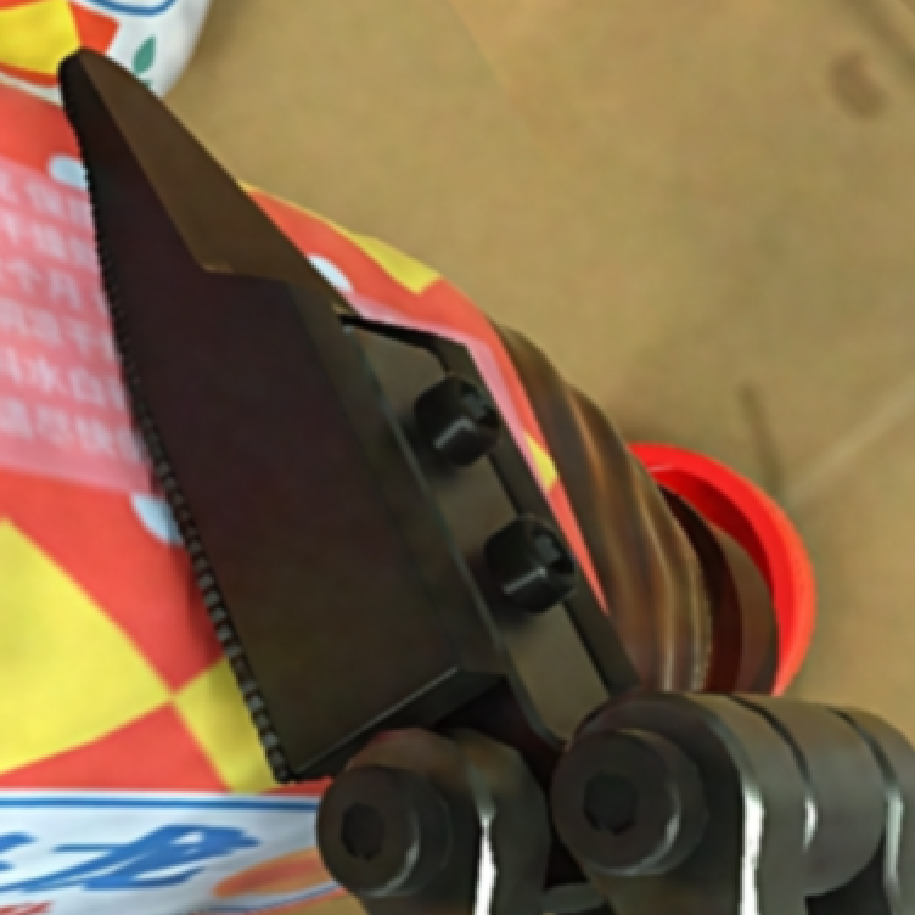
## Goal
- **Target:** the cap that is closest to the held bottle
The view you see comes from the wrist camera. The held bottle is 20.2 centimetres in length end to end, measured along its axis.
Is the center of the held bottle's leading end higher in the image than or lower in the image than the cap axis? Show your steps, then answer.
Leading end at (647, 643), cap at (638, 592)
Gap along the axis ≈ 13.4 mm
Pushed straight in, it lands at (676, 643)
Its miss has a component of 48.6 px down in the image
Scale that way ≈ 7.69 px/mm
Offset = 48.6 / 7.69 = 6.3 mm
Answer: lower

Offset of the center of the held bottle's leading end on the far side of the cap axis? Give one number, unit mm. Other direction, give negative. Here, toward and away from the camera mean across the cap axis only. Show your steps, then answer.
Leading end at (647, 643), cap at (638, 592)
Gap along the axis ≈ 13.4 mm
Pushed straight in, it lands at (676, 643)
Its miss has a component of 38.1 px towards the camera
Scale that way ≈ 7.66 px/mm
Offset = 38.1 / 7.66 = 5.0 mm
Answer: -5.0

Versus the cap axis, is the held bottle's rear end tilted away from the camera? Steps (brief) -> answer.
If it were straight, the held bottle would be seen about 16° from end-on
It's seen about 29° from end-on
Its rear end leans 29 - 16 = 13° away from the camera, so its leading end points towards the camera
Answer: yes
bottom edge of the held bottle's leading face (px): (640, 783)
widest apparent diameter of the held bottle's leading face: 277 px
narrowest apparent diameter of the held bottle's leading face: 250 px
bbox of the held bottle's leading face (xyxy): [528, 507, 779, 784]
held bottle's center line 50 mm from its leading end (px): (406, 603)
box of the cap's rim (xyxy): [515, 464, 772, 722]
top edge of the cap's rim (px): (641, 462)
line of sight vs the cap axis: 16°
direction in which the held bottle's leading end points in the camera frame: [0.69, 0.20, 0.70]
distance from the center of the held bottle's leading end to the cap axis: 8.0 mm
